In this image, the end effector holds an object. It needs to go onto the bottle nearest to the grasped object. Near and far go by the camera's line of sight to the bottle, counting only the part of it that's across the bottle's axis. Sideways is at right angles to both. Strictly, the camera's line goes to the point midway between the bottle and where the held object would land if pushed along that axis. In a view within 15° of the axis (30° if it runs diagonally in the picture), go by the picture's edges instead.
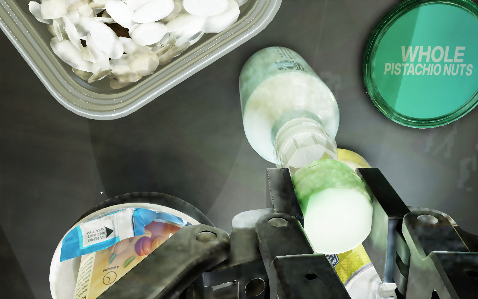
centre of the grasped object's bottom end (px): (323, 193)
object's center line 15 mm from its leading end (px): (332, 216)
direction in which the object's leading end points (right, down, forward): [-0.04, -0.40, 0.91]
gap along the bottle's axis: 20.7 mm
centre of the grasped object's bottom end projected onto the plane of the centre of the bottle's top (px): (313, 169)
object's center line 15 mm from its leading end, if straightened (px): (332, 213)
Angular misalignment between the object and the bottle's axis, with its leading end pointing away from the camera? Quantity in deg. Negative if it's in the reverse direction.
-4.3
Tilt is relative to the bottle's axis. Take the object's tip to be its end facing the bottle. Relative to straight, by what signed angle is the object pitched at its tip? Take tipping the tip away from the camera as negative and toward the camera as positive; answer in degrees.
+4.3°
